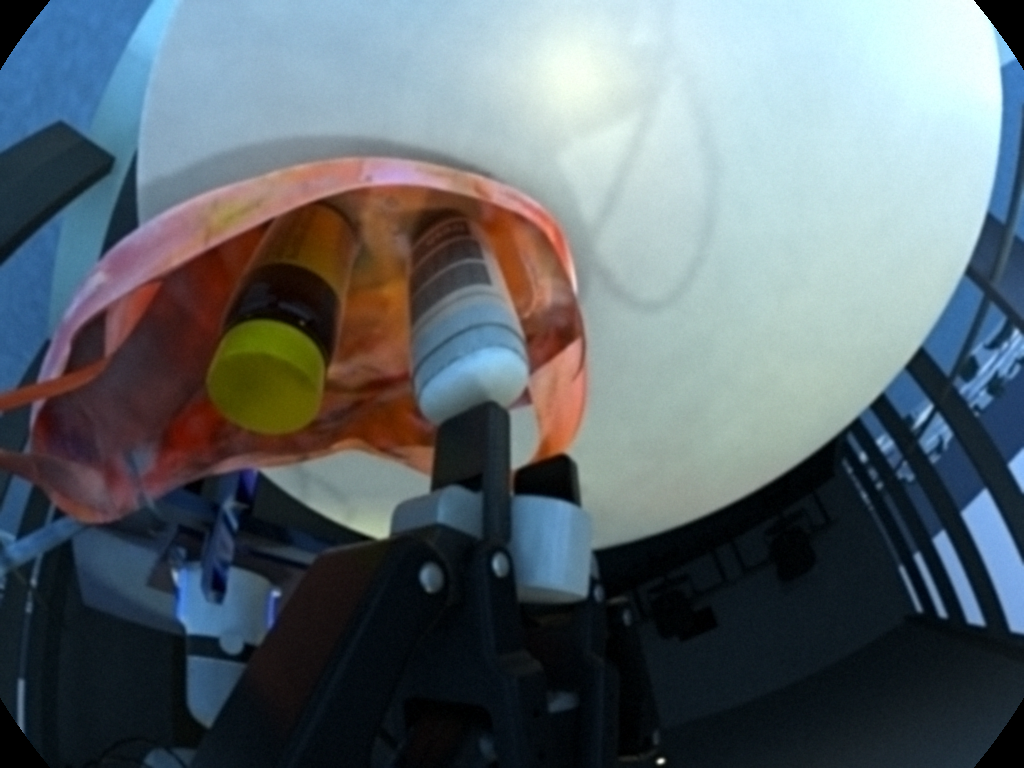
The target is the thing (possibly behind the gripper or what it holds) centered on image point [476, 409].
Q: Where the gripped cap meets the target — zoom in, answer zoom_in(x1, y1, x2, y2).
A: zoom_in(370, 330, 680, 640)
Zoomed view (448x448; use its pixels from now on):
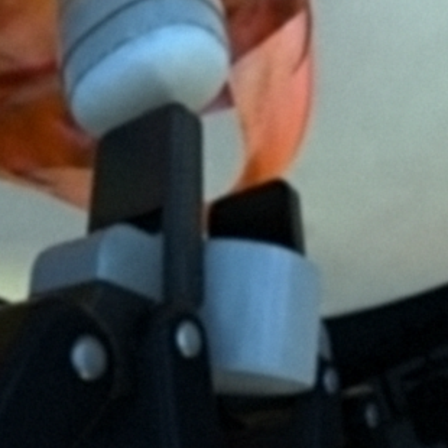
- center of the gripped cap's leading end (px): (205, 272)
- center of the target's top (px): (154, 115)
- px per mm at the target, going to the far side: 2.9
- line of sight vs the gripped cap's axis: 73°
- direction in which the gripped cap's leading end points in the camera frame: [0.13, -0.80, 0.58]
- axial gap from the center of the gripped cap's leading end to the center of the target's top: 38 mm
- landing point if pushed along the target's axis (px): (171, 117)

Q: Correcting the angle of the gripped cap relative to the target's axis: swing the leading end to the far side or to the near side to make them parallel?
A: far side

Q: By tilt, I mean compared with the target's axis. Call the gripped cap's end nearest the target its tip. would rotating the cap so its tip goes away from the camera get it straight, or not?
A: yes

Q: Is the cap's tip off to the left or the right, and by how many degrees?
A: The right, 19°

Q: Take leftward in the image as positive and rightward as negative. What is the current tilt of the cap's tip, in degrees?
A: -19°

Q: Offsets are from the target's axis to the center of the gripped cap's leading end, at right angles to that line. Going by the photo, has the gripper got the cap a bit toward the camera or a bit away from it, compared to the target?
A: A bit away from the camera, 2 mm.

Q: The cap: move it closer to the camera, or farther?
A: Closer
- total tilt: 20°
